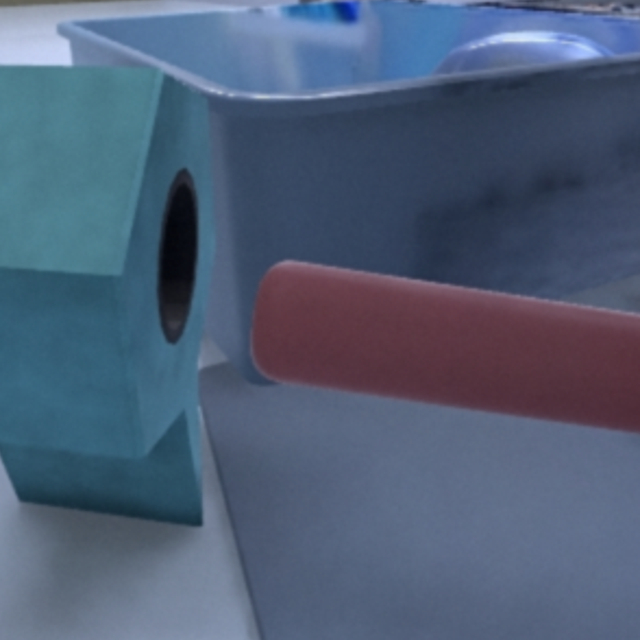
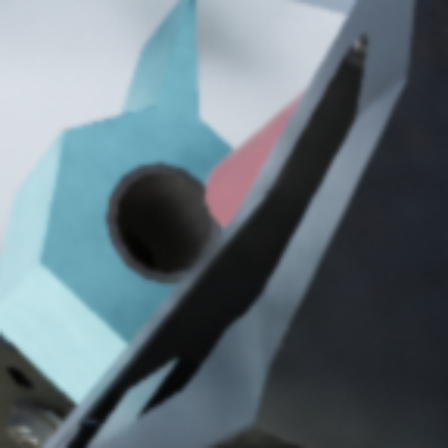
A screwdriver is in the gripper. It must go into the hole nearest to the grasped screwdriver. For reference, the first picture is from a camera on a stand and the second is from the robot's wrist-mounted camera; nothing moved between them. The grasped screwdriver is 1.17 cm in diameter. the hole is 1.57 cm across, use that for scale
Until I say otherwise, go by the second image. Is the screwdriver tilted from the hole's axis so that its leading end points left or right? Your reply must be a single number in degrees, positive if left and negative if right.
+3

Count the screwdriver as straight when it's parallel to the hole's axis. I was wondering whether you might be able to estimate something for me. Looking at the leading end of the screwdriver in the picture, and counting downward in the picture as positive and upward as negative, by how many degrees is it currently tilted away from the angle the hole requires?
+3°

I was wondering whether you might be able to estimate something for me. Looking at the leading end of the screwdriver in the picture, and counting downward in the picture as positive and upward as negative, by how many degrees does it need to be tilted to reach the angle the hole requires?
-3°
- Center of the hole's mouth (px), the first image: [180, 255]
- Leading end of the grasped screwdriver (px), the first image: [256, 316]
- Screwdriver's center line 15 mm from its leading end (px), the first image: [413, 341]
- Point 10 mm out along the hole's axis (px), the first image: [272, 262]
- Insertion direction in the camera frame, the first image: [-0.98, -0.05, 0.21]
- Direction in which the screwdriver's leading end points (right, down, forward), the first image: [-0.97, -0.12, 0.22]
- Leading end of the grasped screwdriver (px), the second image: [233, 202]
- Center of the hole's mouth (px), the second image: [164, 221]
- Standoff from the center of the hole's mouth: 9.3 mm
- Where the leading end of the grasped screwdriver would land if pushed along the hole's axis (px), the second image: [209, 224]
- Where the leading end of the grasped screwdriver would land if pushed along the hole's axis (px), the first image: [164, 309]
